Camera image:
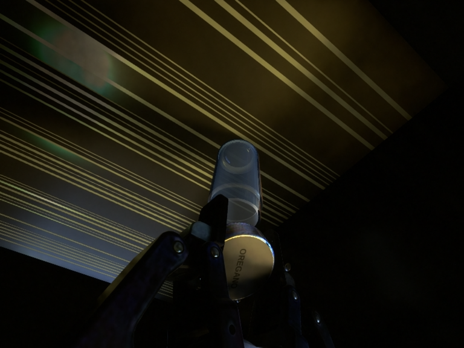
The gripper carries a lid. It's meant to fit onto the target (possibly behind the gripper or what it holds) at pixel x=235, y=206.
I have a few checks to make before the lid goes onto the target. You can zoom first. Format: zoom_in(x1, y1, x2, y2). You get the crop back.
zoom_in(150, 140, 300, 290)
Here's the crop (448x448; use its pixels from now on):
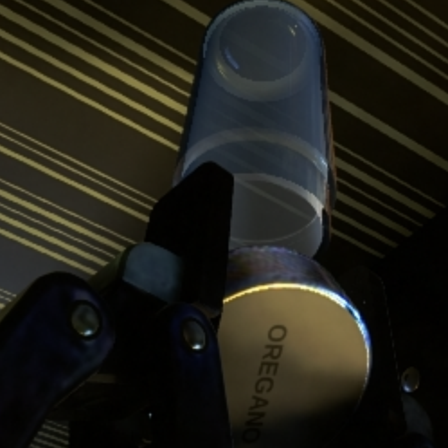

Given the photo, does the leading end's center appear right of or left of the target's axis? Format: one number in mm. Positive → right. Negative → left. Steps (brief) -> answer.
Leading end at (247, 341), target at (253, 198)
Gap along the axis ≈ 42.2 mm
Pushed straight on, it lands at (255, 198)
Its miss has a component of 1.8 px right
Scale that way ≈ 3.83 px/mm
Offset = 1.8 / 3.83 = 0.5 mm
Final answer: 0.5

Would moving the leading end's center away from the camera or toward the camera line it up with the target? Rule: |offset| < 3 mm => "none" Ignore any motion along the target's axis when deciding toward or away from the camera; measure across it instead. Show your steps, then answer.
Leading end at (247, 341), target at (253, 198)
Gap along the axis ≈ 42.2 mm
Pushed straight on, it lands at (255, 198)
Its miss has a component of 0.0 px away from the camera
Scale that way ≈ 2.78 px/mm
Offset = 0.0 / 2.78 = 0.0 mm
Final answer: none

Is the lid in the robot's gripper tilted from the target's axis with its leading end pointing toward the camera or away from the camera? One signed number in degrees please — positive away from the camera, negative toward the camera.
21

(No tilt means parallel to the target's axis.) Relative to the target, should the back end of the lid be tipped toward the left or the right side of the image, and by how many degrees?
Toward the left side, 17 degrees

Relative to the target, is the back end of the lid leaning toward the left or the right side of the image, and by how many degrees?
Toward the right side, 17 degrees

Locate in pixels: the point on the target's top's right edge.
(335, 203)

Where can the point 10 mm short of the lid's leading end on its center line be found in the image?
(261, 372)

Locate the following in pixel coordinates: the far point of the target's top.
(250, 253)

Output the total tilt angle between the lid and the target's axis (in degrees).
27°
